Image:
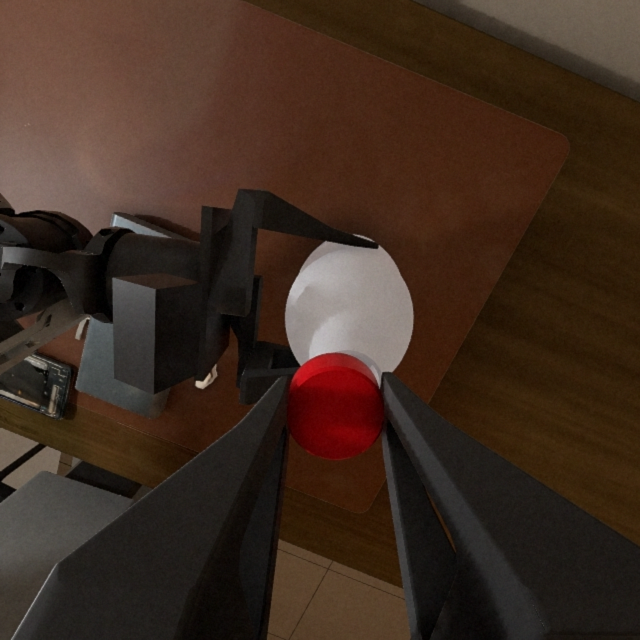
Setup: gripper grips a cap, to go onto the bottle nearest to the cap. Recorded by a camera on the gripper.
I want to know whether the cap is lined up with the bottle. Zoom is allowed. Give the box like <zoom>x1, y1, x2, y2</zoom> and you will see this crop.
<zoom>220, 310, 390, 480</zoom>
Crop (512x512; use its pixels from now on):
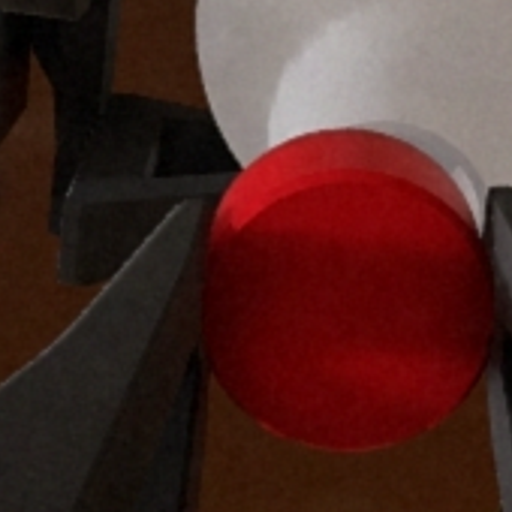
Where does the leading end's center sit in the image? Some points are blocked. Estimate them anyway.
(343, 258)
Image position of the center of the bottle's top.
(383, 221)
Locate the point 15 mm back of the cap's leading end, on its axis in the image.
(348, 316)
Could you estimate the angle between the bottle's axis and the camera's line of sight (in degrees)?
25.3°
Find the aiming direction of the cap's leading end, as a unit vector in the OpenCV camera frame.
[0.01, -0.18, 0.98]
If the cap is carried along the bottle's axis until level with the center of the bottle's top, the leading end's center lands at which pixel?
(344, 249)
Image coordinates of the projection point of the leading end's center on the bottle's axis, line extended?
(383, 229)
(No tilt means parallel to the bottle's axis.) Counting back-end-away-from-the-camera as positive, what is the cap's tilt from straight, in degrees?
-4.9 degrees
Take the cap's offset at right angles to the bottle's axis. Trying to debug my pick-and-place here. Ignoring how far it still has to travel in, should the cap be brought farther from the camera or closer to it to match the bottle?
Closer
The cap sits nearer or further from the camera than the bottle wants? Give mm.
Further, 4 mm.
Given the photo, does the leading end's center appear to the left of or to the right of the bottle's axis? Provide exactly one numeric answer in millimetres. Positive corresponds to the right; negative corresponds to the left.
-4
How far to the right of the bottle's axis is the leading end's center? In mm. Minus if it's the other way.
-4
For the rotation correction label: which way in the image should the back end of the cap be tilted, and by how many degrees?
Left, 3.9°
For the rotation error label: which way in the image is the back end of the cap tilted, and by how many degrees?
Right, 3.9°
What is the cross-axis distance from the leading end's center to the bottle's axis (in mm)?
6 mm
